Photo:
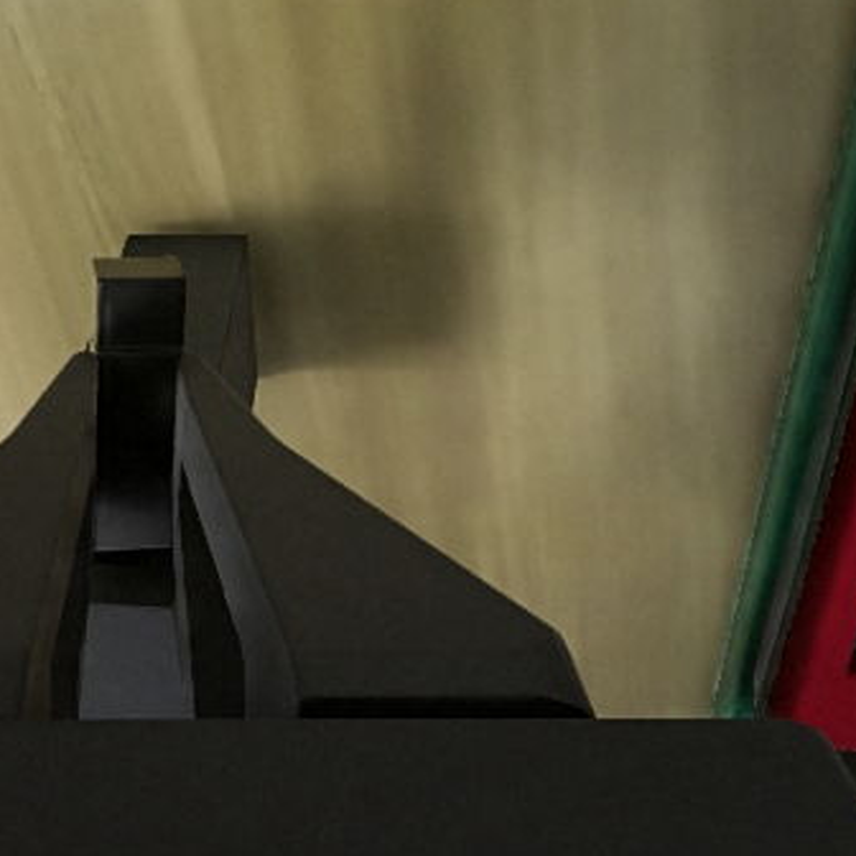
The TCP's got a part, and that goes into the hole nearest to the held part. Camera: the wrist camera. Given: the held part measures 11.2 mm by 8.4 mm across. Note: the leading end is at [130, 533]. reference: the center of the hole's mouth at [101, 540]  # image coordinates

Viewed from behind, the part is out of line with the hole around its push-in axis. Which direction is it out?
Counterclockwise
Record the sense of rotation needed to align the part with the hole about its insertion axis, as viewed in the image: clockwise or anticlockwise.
clockwise
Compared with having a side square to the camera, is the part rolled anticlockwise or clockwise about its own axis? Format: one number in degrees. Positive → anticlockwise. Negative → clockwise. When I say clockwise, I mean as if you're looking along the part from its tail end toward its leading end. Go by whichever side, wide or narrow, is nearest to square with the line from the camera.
7
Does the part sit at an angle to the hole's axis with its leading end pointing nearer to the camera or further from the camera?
Nearer
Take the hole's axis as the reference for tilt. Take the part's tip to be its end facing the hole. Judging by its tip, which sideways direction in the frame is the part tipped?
Left
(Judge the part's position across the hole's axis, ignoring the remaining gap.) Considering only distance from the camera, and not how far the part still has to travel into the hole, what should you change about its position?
Move it farther from the camera
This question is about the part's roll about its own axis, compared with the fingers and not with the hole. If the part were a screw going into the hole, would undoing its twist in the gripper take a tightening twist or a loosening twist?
It would take a tightening twist of 6 degrees.
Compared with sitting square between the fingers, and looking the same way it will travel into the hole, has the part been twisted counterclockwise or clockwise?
counterclockwise
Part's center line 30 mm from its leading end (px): [136, 330]
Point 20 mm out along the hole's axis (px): [82, 430]
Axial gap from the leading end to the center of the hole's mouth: 3.7 mm
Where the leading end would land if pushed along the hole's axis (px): [133, 553]
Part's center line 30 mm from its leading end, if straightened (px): [103, 356]
